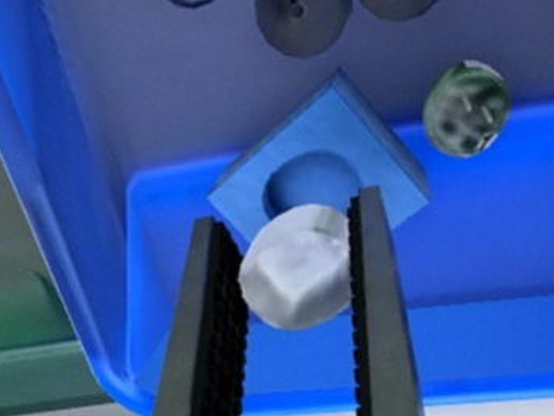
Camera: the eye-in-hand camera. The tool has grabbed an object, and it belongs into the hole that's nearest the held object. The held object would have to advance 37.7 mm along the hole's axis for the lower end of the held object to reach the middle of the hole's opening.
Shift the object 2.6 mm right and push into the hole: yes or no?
No. That move goes the wrong way. Move the object 2.6 mm left. Then guide it straight in.
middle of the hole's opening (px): (312, 197)
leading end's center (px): (306, 254)
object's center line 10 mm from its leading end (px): (301, 272)
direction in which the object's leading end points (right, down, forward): [0.13, -0.43, 0.89]
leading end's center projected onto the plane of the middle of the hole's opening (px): (320, 201)
